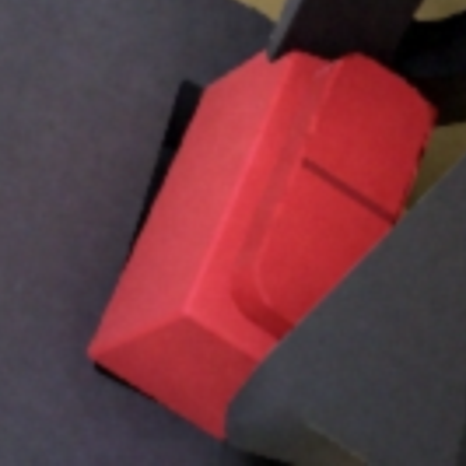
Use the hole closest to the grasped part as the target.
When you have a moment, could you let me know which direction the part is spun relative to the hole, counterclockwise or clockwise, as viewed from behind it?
Clockwise

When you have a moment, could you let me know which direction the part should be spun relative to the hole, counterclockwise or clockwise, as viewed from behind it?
Counterclockwise

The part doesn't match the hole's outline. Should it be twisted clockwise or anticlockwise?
anticlockwise

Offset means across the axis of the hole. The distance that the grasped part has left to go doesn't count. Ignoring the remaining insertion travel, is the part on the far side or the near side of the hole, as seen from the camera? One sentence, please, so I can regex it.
It is on the near side.

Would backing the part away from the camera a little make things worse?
No

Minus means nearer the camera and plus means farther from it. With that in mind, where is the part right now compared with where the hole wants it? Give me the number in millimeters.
-1 mm

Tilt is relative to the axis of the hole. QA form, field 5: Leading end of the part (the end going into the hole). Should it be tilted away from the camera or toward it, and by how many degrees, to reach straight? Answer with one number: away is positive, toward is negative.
-2.6°

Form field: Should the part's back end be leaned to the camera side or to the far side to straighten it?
The back end should be leaned 2.6° to the far side.

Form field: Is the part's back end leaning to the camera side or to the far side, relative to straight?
The back end leans 2.6° to the camera side.
